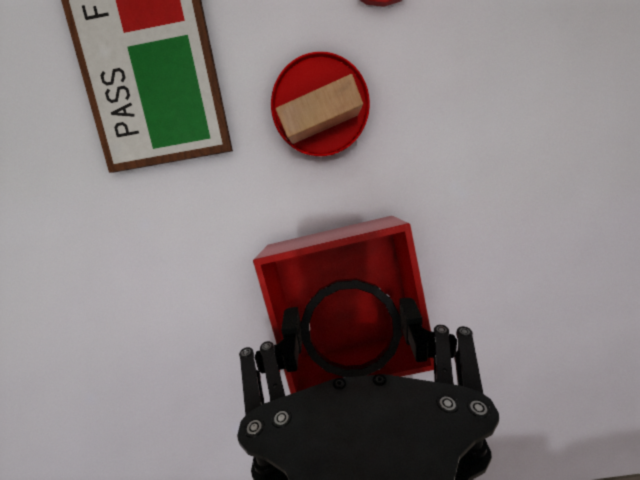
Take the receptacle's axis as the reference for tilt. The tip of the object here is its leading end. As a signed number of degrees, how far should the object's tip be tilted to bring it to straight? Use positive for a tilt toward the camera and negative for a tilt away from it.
+5°

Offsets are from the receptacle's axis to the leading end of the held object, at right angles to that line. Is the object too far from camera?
Yes

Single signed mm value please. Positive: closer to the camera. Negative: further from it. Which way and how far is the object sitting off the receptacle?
-4
